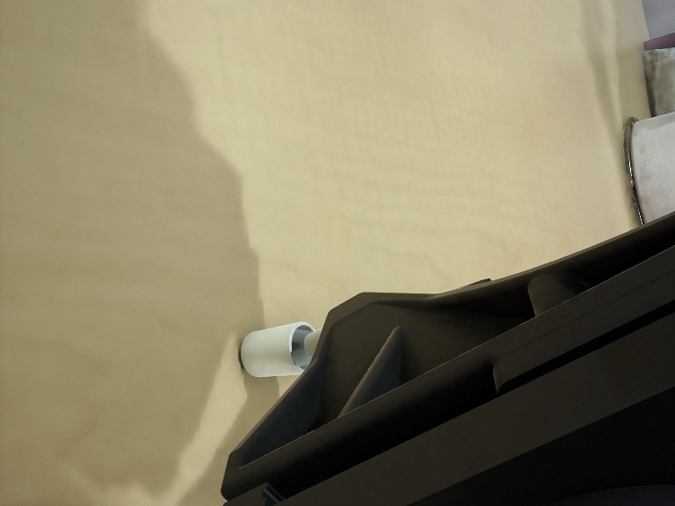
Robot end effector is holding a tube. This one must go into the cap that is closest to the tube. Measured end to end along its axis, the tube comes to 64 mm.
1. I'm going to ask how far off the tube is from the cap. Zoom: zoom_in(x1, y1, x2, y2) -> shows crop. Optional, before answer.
zoom_in(250, 300, 350, 400)
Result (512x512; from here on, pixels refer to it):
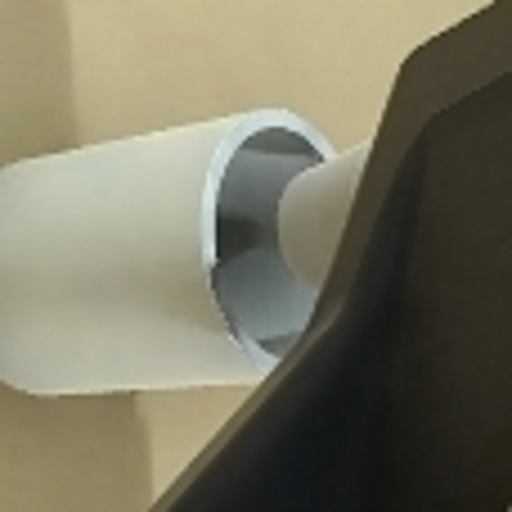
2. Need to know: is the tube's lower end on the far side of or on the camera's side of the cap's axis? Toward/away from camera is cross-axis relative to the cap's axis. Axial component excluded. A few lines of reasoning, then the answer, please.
Leading end at (312, 233), cap at (285, 243)
Gap along the axis ≈ 3.0 mm
Pushed straight in, it lands at (268, 239)
Its miss has a component of 16.7 px towards the camera
Scale that way ≈ 10.64 px/mm
Offset = 16.7 / 10.64 = 1.6 mm
Answer: Camera's side
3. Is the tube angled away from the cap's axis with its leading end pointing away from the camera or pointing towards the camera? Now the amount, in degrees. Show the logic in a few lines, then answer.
Leading end at (312, 233)
10 mm back along its center line: (449, 207)
If it were straight, that would be at (461, 214)
The difference has a component of 10.0 px towards the camera
At about 10.33 px/mm, that's 10.0 / 10.33 = 1.0 mm
Its rear end leans asin(1.0 / 10) = 6° that way, so its leading end points away from the camera
Answer: 6° away
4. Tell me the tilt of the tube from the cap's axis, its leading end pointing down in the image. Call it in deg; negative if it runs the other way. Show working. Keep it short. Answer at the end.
Leading end at (312, 233)
10 mm back along its center line: (449, 207)
If it were straight, that would be at (461, 214)
The difference has a component of 8.0 px up in the image
At about 18.87 px/mm, that's 8.0 / 18.87 = 0.4 mm
Its rear end leans asin(0.4 / 10) = 2° that way, so its leading end points down in the image
Answer: 2
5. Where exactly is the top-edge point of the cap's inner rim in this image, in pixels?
(271, 127)
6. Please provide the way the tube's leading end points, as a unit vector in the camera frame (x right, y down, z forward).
[-0.76, 0.21, 0.61]
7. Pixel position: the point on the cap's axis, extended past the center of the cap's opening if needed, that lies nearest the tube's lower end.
(329, 237)
